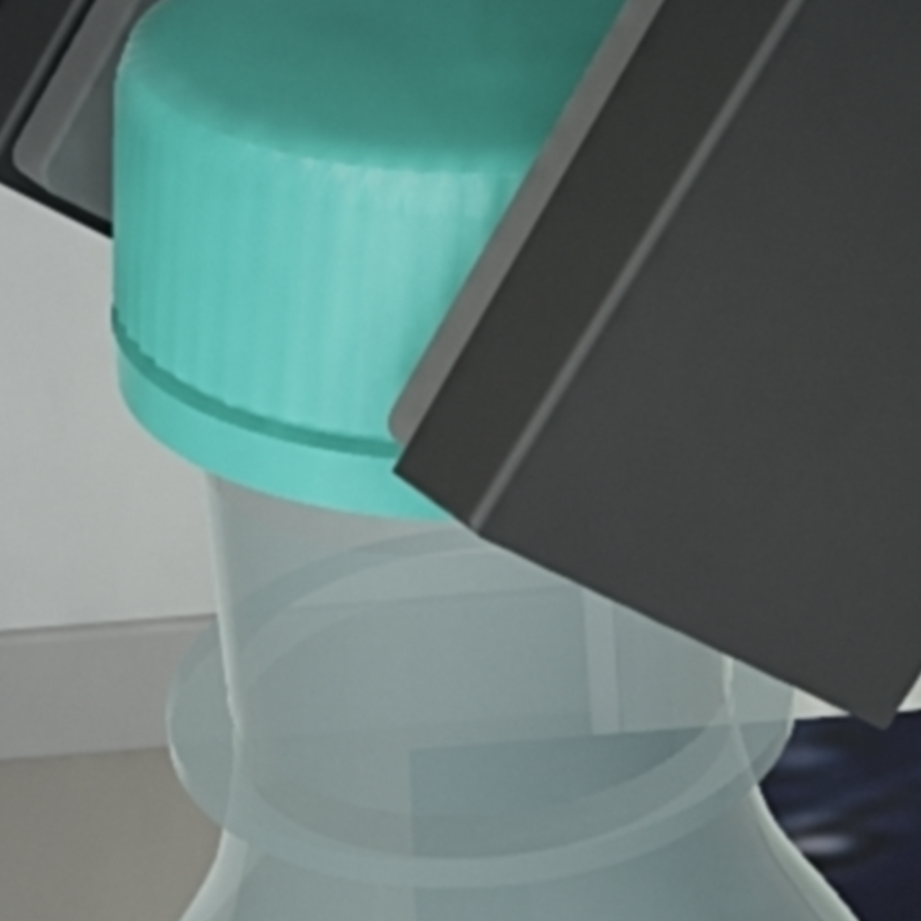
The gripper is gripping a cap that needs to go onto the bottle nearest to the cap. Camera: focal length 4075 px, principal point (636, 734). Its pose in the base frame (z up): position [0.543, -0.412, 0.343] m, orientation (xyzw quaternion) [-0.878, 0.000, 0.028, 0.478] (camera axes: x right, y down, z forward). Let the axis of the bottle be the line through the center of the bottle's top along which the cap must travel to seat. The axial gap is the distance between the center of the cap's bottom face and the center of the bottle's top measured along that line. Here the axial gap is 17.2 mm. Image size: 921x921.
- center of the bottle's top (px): (480, 674)
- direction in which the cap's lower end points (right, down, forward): [-0.03, 0.87, 0.50]
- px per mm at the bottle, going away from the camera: 10.4
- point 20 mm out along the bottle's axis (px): (451, 322)
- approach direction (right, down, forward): [0.05, 0.84, 0.54]
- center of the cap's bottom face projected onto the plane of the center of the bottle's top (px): (485, 666)
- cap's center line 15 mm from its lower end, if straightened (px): (437, 80)
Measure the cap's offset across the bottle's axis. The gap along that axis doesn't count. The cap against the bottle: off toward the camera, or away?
away
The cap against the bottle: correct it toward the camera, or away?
toward the camera
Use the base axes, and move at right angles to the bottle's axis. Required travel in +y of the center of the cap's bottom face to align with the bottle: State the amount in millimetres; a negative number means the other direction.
-0.8
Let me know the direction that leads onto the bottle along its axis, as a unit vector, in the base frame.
[0.00, 0.00, -1.00]
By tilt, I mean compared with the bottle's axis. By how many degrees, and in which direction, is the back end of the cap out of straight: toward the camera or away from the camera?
3°, away from the camera
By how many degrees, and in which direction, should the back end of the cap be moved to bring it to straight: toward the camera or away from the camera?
3°, toward the camera
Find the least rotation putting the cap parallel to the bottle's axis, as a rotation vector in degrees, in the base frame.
[3, -5, 0]
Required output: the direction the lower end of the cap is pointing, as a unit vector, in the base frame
[-0.08, -0.05, -1.00]
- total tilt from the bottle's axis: 5°
